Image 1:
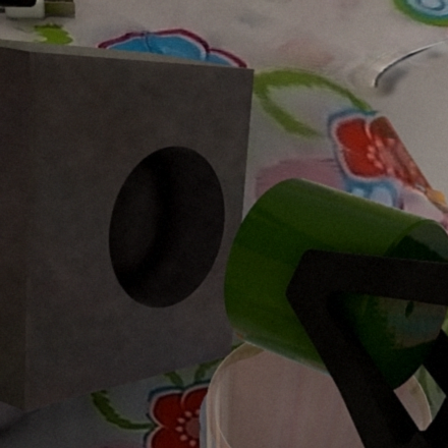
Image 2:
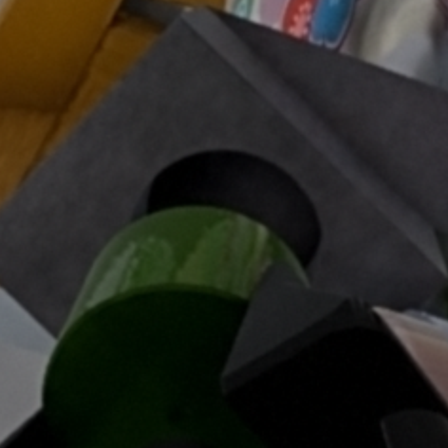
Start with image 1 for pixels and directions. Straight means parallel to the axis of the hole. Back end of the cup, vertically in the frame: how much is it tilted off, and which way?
4°, down
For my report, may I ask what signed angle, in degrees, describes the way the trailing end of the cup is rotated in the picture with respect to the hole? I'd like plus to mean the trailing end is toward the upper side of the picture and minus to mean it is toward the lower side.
-4°
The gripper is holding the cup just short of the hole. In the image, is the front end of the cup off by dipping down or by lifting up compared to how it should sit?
up
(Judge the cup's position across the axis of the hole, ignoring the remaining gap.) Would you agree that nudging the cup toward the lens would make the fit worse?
Yes
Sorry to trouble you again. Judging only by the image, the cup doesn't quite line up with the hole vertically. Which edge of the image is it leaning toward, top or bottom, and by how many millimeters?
Bottom, 1.5 mm
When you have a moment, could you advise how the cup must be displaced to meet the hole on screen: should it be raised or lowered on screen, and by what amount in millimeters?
Raised, 1.5 mm
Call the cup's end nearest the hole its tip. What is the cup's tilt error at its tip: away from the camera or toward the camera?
The tip is off by 2° toward the camera.
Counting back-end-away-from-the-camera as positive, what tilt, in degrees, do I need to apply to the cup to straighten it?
-2 degrees
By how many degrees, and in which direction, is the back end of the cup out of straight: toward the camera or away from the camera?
2°, away from the camera
